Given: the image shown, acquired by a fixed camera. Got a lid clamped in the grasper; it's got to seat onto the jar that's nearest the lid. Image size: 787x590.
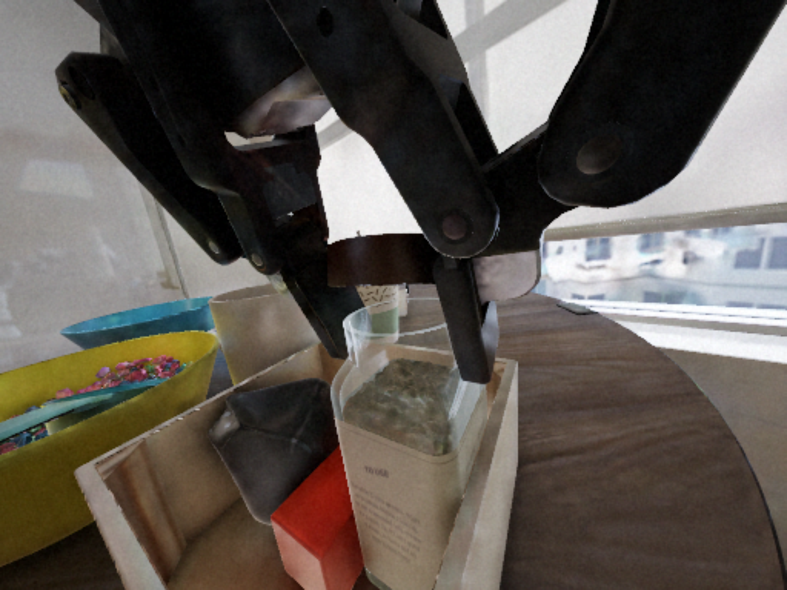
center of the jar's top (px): (403, 313)
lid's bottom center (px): (398, 284)
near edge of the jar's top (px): (406, 335)
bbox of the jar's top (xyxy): [343, 297, 464, 336]
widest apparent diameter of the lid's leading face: 140 px
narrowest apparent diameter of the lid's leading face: 1 px
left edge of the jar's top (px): (343, 320)
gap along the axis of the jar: 9 mm
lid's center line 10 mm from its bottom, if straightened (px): (394, 254)
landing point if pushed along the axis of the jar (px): (401, 310)

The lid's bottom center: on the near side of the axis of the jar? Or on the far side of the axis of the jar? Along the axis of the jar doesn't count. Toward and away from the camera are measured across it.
far side

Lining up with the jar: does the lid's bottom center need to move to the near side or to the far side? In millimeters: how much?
near side, 3 mm

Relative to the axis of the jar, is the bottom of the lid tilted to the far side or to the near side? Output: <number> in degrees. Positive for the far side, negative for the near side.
-10.9

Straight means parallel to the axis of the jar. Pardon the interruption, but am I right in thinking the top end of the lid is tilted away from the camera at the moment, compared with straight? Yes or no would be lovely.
Yes

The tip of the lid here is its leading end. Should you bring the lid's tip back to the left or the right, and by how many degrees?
The right, 5.5°
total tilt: 12.2°
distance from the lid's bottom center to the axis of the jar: 3 mm
